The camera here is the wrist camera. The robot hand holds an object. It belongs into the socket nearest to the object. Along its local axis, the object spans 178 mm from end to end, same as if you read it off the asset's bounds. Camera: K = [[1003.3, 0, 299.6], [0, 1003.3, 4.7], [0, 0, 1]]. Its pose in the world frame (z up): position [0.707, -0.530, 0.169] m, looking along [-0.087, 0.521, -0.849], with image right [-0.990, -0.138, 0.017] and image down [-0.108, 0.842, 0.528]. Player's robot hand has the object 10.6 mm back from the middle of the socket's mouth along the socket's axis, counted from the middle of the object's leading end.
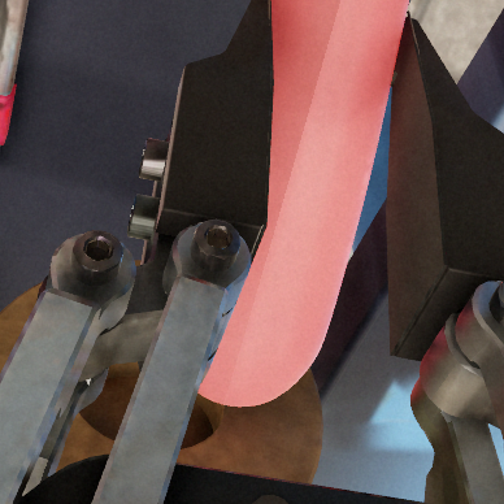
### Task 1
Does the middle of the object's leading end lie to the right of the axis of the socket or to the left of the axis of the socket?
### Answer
right
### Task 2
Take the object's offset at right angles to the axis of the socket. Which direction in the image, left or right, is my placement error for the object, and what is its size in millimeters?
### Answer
Right, 14.8 mm
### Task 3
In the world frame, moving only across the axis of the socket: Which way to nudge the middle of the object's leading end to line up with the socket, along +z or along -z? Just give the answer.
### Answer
-z
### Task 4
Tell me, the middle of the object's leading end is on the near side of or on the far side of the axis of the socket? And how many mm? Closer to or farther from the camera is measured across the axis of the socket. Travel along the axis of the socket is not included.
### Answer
near side, 0.2 mm
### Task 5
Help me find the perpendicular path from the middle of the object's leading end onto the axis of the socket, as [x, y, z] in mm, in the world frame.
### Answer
[14.5, -1.5, -2.6]
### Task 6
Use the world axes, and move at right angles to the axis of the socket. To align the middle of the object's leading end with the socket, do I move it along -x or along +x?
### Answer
+x
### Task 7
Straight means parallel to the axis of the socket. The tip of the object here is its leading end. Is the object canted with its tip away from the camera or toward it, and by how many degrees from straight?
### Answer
Tip toward the camera, 8°
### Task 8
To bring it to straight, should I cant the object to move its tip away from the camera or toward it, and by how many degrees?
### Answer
Tip away from the camera, 8°
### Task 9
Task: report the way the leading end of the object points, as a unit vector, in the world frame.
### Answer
[0.10, 0.98, 0.15]
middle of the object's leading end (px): (227, 383)
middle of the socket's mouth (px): (148, 395)
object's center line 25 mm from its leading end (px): (254, 284)
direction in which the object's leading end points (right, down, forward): [-0.23, 0.90, 0.38]
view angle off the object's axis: 47°
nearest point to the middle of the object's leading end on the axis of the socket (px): (156, 362)
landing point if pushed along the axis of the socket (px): (217, 416)
